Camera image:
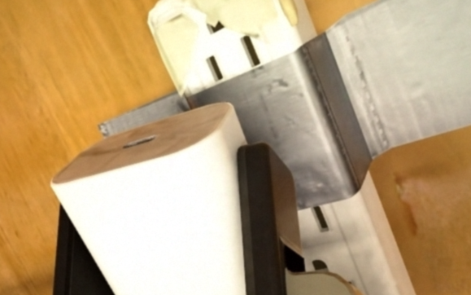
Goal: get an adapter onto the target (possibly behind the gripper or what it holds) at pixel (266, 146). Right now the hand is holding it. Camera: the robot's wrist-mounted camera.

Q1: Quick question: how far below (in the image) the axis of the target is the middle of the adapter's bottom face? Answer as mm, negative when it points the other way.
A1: 3.5
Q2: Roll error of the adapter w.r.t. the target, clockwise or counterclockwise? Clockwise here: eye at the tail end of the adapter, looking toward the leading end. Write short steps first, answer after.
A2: Across its leading end, its midline runs from [161, 118] to [221, 252]
Matched to the target, that would run from [153, 121] to [228, 251]
So it's rolled about 6° clockwise
Answer: Clockwise
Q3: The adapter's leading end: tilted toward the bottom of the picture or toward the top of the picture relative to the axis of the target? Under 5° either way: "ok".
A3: Up
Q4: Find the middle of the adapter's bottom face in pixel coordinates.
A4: [193, 190]
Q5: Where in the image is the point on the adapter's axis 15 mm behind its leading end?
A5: [174, 221]
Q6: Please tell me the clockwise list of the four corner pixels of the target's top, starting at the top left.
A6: [185, 97], [297, 46], [354, 197], [242, 226]
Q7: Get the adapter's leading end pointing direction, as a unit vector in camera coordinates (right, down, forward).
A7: [0.28, -0.51, 0.82]
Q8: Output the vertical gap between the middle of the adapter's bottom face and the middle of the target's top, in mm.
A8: 33.5
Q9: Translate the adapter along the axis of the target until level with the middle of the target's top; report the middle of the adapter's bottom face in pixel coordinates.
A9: [235, 152]
